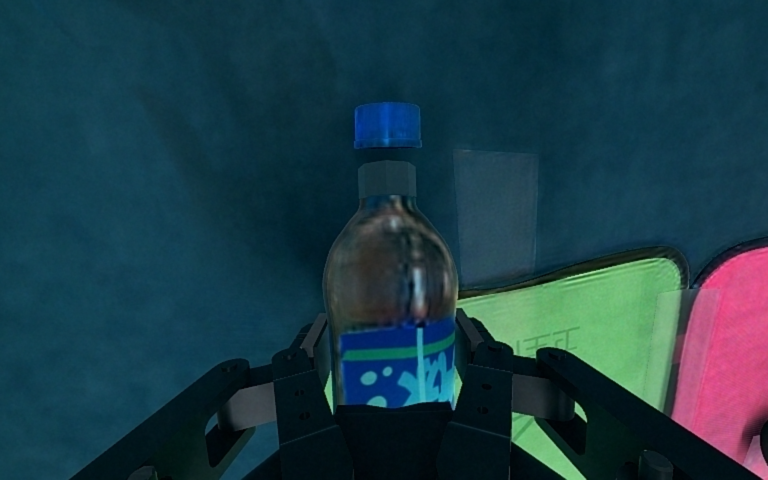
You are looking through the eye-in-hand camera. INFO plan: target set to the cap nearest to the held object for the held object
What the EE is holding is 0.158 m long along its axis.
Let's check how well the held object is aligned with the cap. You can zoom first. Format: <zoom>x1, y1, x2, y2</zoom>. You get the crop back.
<zoom>300, 80, 600, 380</zoom>
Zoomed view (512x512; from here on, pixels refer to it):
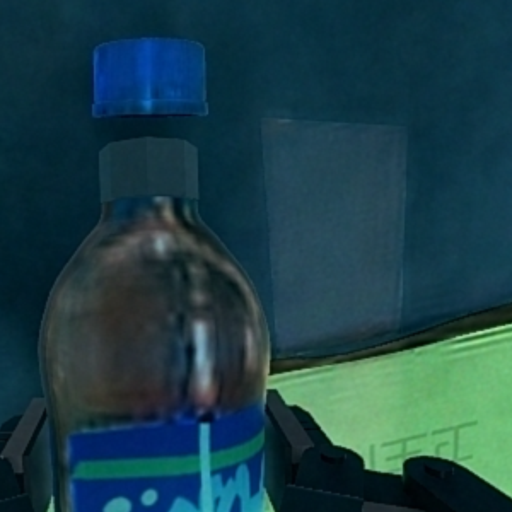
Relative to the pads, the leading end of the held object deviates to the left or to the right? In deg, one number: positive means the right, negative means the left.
+1
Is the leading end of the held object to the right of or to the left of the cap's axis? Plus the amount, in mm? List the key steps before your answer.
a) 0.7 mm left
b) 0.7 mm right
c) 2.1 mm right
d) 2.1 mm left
Leading end at [147, 150], cap at [149, 115]
Gap along the axis ≈ 8.9 mm
Pushed straight in, it lands at [147, 114]
Its miss has a component of 2.7 px to the left
Scale that way ≈ 3.75 px/mm
Offset = 2.7 / 3.75 = 0.7 mm
=> a
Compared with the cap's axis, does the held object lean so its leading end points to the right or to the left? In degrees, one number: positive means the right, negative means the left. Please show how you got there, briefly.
Leading end at [147, 150]
50 mm back along its center line: [154, 339]
If it were straight, that would be at [150, 327]
The difference has a component of 3.0 px to the right
At about 3.61 px/mm, that's 3.0 / 3.61 = 0.8 mm
Its tail end leans asin(0.8 / 50) = 1° that way, so its leading end points to the left
=> -1
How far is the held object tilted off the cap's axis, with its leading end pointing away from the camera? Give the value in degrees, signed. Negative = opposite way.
+15
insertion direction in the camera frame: [-0.02, -0.96, -0.26]
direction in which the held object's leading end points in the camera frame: [-0.03, -1.00, 0.00]
